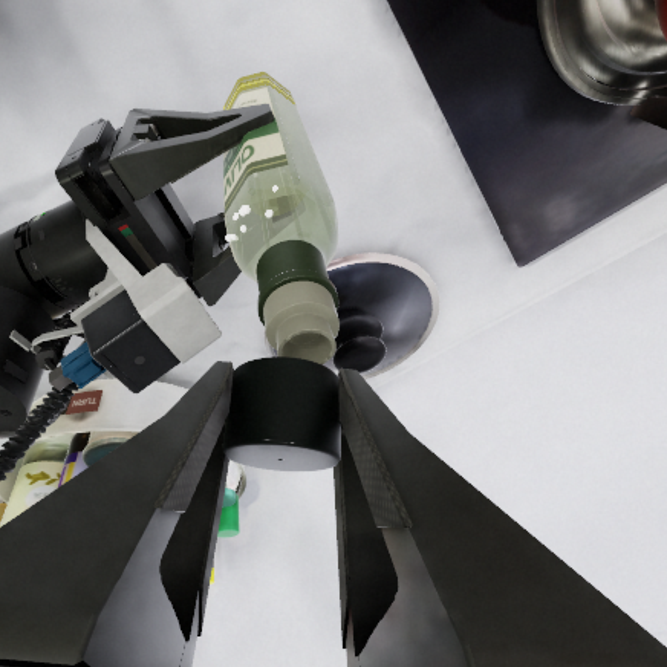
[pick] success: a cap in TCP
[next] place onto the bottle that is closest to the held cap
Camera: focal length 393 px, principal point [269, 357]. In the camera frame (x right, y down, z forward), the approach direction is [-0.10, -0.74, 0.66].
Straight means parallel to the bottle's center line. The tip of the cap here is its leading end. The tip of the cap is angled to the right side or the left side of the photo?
It is angled to the right side.
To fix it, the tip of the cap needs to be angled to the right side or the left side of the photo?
It needs to be angled to the left side.
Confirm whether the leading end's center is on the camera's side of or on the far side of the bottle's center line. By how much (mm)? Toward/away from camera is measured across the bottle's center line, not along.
camera's side, 6.6 mm
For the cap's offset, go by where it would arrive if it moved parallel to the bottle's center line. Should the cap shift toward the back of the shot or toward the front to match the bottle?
Toward the back
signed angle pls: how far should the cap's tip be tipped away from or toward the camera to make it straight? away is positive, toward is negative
+12.8°
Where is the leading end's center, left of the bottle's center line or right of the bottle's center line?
left
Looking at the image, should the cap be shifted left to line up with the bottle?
No
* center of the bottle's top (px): [307, 351]
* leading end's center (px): [285, 381]
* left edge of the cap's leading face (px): [233, 380]
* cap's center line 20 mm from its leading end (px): [281, 452]
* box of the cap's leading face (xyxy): [232, 356, 340, 401]
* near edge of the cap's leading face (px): [275, 356]
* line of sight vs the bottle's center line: 48.4°
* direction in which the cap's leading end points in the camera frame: [0.08, -0.89, 0.46]
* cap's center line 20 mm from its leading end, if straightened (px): [295, 444]
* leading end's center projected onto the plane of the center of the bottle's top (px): [279, 342]
